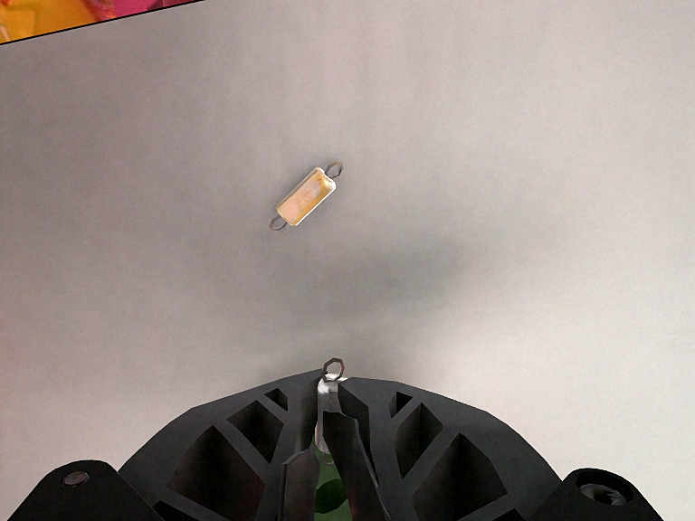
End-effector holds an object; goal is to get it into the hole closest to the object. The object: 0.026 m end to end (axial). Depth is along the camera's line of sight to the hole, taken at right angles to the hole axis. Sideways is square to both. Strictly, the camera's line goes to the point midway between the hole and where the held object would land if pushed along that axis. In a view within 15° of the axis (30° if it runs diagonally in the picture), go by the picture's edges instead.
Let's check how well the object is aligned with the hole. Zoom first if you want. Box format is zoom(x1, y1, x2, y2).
zoom(180, 261, 440, 521)
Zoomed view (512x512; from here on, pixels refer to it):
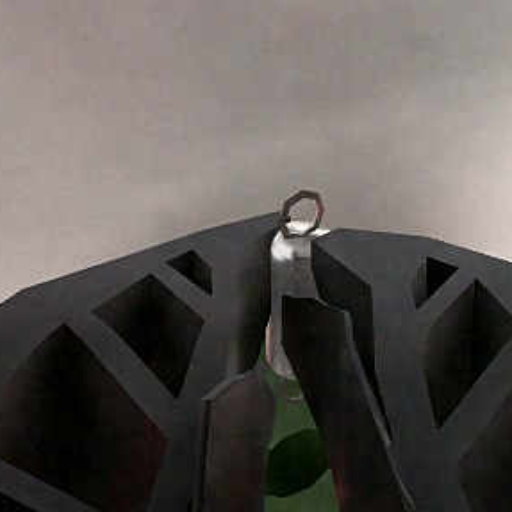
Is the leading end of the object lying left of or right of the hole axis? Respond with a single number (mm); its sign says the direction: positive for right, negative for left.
+3.5
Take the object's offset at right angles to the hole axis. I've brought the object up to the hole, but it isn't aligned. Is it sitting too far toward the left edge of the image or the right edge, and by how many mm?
The right edge, 3.5 mm
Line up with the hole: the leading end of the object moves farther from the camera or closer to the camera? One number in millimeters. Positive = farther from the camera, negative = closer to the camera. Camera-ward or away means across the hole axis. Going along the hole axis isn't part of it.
-2.7
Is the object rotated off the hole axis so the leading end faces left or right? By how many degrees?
Left, 24.1°
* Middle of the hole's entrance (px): (295, 462)
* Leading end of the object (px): (300, 404)
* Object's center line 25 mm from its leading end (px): (301, 201)
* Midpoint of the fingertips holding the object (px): (300, 292)
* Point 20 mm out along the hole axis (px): (215, 320)
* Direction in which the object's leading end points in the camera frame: [-0.01, 0.96, 0.28]
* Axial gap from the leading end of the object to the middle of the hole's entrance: 4.0 mm
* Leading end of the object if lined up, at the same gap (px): (280, 434)
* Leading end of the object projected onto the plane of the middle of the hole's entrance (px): (315, 431)
